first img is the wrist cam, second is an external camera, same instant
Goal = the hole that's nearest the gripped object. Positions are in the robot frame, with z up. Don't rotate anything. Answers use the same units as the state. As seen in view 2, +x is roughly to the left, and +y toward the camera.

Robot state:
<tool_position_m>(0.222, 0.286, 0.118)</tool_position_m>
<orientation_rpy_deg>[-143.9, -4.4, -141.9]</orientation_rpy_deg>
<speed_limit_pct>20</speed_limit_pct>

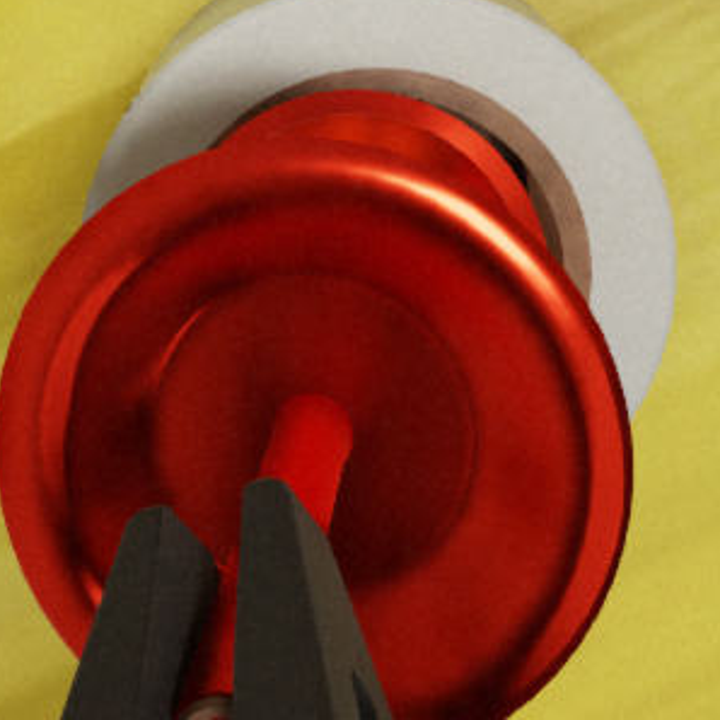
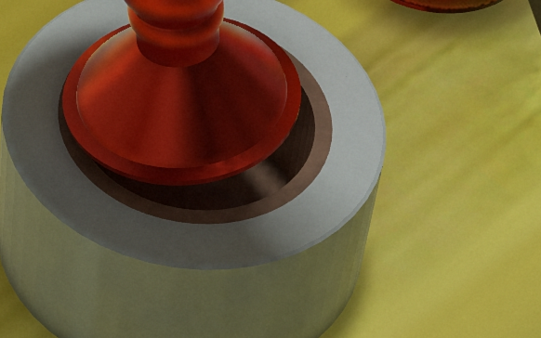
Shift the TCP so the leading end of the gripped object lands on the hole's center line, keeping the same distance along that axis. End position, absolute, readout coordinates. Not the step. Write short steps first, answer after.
Now at (0.222, 0.286, 0.118)
Move by (-0.004, 0.001, 0.000)
x: 0.222 - 0.004 = 0.218
y: 0.286 + 0.001 = 0.287
z: 0.118 + 0.000 = 0.118
=> (0.218, 0.287, 0.118)
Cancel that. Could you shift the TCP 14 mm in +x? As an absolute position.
(0.236, 0.286, 0.118)
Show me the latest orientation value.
[-143.9, -4.4, -141.9]
